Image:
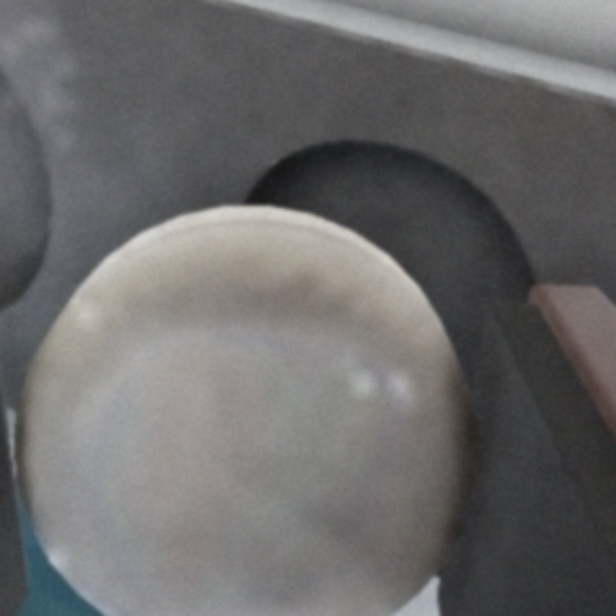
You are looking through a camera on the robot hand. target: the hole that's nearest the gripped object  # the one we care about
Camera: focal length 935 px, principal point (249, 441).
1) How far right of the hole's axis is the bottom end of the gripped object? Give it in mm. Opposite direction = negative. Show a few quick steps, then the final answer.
Leading end at (249, 411), hole at (357, 322)
Gap along the axis ≈ 29.1 mm
Pushed straight in, it lands at (355, 294)
Its miss has a component of 3.3 px left
Scale that way ≈ 9.38 px/mm
Offset = 3.3 / 9.38 = 0.4 mm
Answer: -0.4

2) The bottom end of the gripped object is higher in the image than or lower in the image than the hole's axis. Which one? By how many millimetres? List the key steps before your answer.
Leading end at (249, 411), hole at (357, 322)
Gap along the axis ≈ 29.1 mm
Pushed straight in, it lands at (355, 294)
Its miss has a component of 28.0 px up in the image
Scale that way ≈ 9.13 px/mm
Offset = 28.0 / 9.13 = 3.1 mm
Answer: Higher, 3.1 mm

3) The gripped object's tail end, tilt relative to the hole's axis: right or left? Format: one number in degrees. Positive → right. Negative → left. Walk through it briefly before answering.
Leading end at (249, 411)
10 mm back along its center line: (244, 466)
If it were straight, that would be at (195, 471)
The difference has a component of 46.8 px right
At about 13.65 px/mm, that's 46.8 / 13.65 = 3.4 mm
Its tail end leans asin(3.4 / 10) = 20° that way, so its leading end points left
Answer: +20

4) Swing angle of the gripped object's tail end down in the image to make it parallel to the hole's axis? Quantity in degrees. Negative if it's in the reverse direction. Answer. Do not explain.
+5

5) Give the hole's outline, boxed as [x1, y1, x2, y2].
[197, 141, 540, 477]

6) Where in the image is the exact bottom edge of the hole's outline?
(348, 474)

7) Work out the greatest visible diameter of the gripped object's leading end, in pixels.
409 px

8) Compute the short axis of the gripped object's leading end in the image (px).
380 px

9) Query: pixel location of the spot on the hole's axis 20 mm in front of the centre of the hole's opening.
(292, 400)
